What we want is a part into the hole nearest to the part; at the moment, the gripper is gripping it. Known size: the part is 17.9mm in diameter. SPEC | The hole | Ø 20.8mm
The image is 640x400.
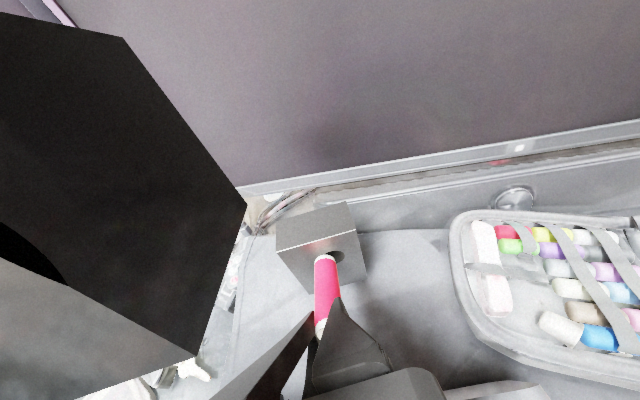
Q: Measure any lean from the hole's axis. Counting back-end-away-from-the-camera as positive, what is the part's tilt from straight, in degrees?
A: -17 degrees
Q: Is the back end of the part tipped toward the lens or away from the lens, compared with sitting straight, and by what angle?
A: Toward the lens, 17°
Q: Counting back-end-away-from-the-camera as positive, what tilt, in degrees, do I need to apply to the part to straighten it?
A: 17 degrees
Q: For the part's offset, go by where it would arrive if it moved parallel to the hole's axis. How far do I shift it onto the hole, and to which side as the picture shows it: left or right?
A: 7.1 mm to the right
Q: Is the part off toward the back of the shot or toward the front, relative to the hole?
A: Toward the front
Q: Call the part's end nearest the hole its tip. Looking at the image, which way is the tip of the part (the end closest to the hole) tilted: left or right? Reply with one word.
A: right
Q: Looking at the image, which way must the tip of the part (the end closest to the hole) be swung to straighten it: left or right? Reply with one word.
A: left
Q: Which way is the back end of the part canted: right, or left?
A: It's canted left.
